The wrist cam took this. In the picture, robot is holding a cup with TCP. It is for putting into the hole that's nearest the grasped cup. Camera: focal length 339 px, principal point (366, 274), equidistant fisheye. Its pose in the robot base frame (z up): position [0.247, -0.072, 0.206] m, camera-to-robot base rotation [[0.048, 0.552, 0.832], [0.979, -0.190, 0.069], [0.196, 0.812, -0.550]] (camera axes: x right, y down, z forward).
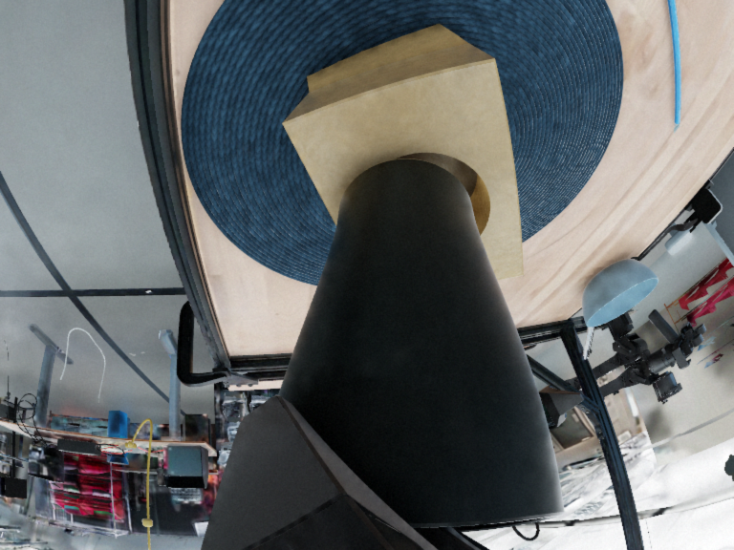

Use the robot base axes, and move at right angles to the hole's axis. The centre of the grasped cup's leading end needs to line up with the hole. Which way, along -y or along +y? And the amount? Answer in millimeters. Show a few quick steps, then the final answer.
Move right ≈ 9.0 mm, along [-0.10, 0.97, 0.24]
Move to the far side ≈ 0.3 mm, along [0.98, 0.05, 0.22]
y: 9.0 × 0.97 + 0.3 × 0.05 = 8.7 mm
=> +y, 8.7 mm
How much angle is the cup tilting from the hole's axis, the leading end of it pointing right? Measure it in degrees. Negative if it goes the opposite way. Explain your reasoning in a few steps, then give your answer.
Leading end at (405, 215)
50 mm back along its center line: (407, 295)
If it were straight, that would be at (406, 295)
The difference has a component of 1.0 px right
At about 2.77 px/mm, that's 1.0 / 2.77 = 0.4 mm
Its rear end leans asin(0.4 / 50) = 0° that way
=> 0
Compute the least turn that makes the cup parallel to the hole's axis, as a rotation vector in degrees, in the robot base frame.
[0, 0, 0]
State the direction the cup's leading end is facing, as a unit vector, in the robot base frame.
[0.19, 0.25, -0.95]
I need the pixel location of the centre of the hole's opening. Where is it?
(424, 213)
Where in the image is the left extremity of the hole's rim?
(358, 217)
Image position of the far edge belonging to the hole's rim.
(426, 262)
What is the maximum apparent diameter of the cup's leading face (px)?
128 px
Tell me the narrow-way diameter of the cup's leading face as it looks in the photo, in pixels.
104 px
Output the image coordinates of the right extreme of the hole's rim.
(490, 210)
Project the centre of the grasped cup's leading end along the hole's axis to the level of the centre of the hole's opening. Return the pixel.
(405, 213)
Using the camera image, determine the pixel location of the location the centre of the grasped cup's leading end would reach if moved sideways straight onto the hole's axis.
(425, 214)
